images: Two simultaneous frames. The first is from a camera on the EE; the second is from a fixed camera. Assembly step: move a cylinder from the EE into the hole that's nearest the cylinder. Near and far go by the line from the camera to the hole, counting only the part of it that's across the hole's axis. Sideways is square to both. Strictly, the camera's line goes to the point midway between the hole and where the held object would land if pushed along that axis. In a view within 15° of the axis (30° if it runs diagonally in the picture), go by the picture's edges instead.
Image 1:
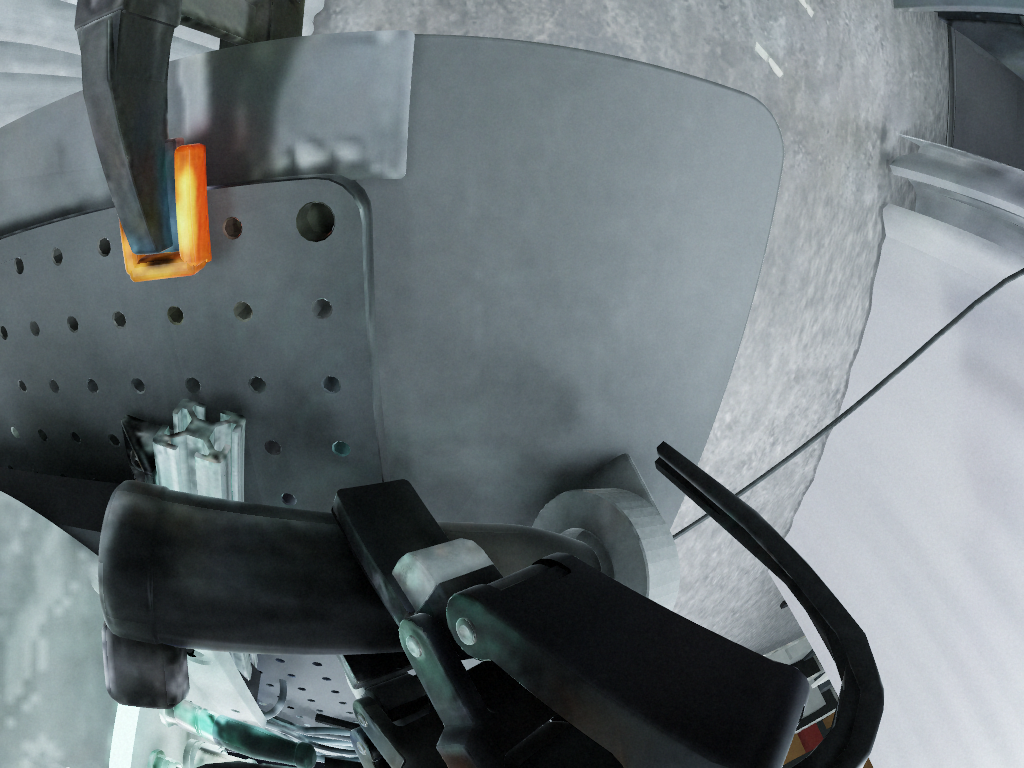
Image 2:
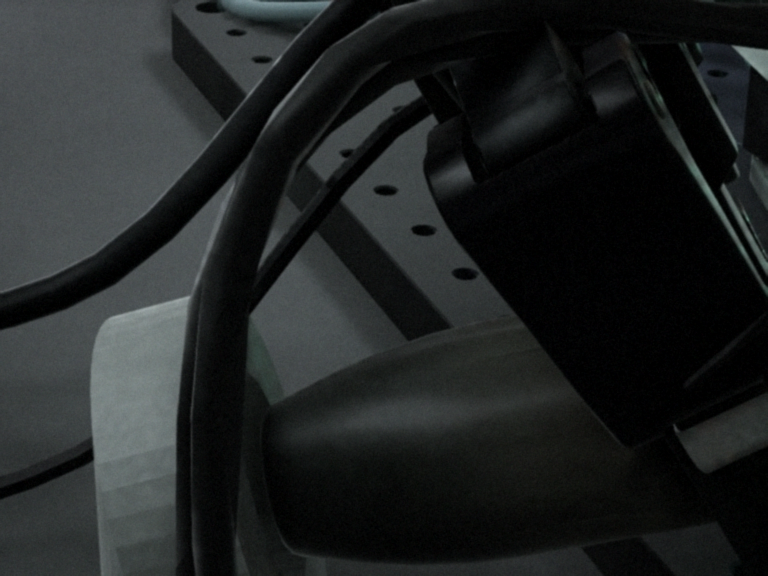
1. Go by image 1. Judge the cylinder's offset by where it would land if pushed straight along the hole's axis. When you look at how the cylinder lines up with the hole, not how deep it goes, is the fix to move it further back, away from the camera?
Yes
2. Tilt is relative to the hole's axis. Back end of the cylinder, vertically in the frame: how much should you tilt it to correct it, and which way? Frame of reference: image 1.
3.5°, down
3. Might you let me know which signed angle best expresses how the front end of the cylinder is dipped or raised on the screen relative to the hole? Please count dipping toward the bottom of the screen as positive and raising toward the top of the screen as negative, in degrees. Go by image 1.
+3.5°
